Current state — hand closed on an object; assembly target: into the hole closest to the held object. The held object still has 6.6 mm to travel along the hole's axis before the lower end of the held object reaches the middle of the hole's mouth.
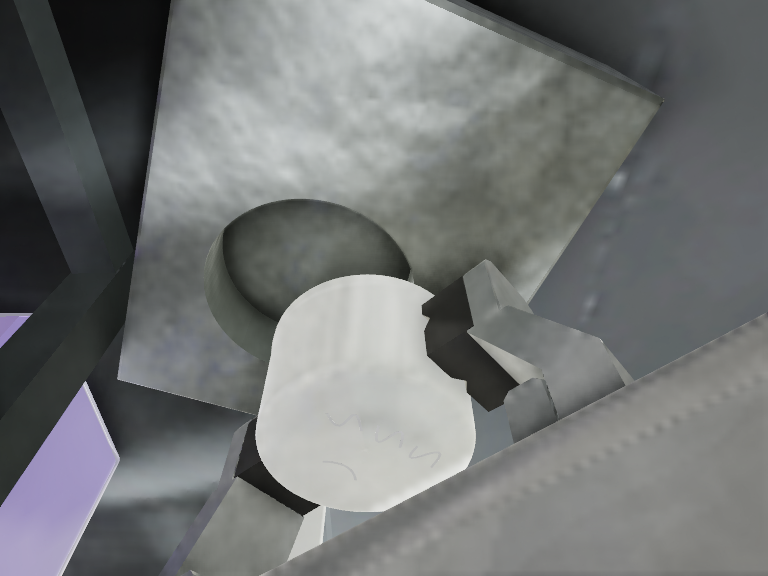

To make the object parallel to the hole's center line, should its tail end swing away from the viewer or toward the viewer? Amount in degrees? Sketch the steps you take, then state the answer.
Leading end at [368, 353]
20 mm back along its center line: [366, 425]
If it were straight, that would be at [365, 425]
The difference has a component of 0.1 px toward the viewer
At about 3.75 px/mm, that's 0.1 / 3.75 = 0.0 mm
Its tail end leans asin(0.0 / 20) = 0° that way
Answer: 0°
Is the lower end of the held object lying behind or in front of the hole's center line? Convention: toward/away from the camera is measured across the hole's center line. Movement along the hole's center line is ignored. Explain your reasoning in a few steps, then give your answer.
Leading end at [368, 353], hole at [309, 295]
Gap along the axis ≈ 6.6 mm
Pushed straight in, it lands at [369, 333]
Its miss has a component of 31.1 px away from the viewer
Scale that way ≈ 3.63 px/mm
Offset = 31.1 / 3.63 = 8.6 mm
Answer: behind
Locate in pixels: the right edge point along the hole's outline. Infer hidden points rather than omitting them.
[413, 307]
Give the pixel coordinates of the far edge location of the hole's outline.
[303, 372]
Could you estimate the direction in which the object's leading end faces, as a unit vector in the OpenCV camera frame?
[0.00, -0.56, 0.83]
